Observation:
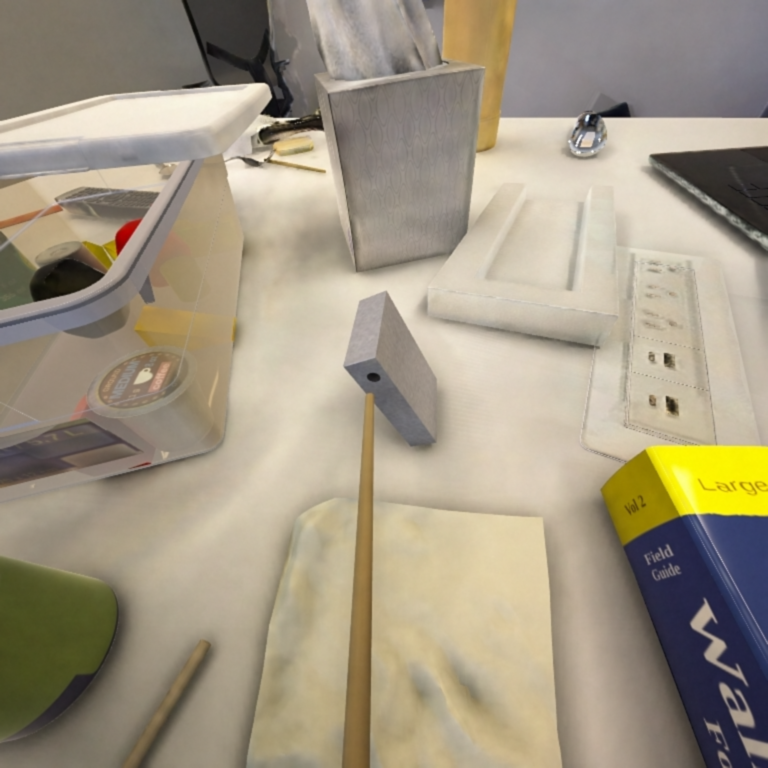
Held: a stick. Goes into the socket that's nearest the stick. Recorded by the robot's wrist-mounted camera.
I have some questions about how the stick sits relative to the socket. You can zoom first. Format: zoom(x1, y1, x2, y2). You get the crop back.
zoom(320, 350, 420, 450)
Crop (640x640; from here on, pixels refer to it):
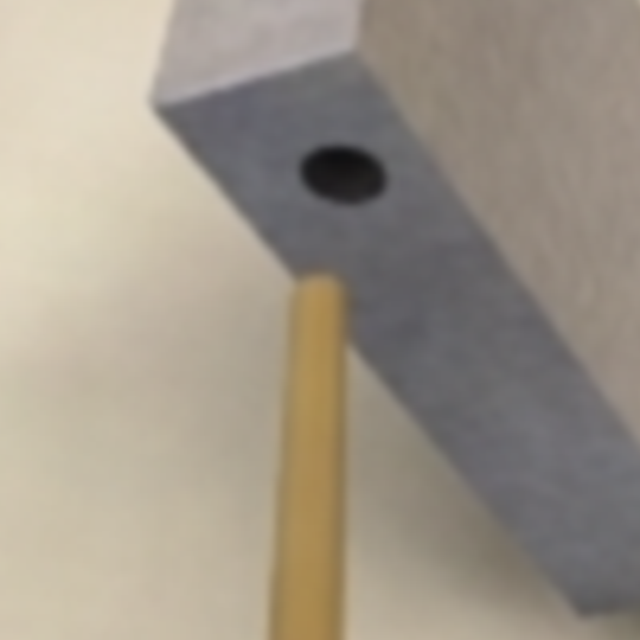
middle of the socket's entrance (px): (343, 175)
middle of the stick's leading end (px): (318, 294)
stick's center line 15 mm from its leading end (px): (312, 464)
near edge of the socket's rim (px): (348, 146)
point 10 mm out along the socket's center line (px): (324, 292)
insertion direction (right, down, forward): [0.10, -0.77, 0.63]
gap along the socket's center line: 8 mm
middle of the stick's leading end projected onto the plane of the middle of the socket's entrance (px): (333, 205)

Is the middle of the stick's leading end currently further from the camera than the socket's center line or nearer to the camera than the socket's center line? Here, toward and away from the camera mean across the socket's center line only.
further

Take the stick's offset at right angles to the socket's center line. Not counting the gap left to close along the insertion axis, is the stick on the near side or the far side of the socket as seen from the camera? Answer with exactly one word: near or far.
far

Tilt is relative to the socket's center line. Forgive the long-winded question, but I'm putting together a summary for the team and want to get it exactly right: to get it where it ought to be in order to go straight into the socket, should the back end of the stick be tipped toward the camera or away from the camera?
Away

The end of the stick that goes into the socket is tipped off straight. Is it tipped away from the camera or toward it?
away

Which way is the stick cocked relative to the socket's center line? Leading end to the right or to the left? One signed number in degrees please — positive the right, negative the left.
-5

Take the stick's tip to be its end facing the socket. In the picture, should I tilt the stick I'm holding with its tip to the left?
No
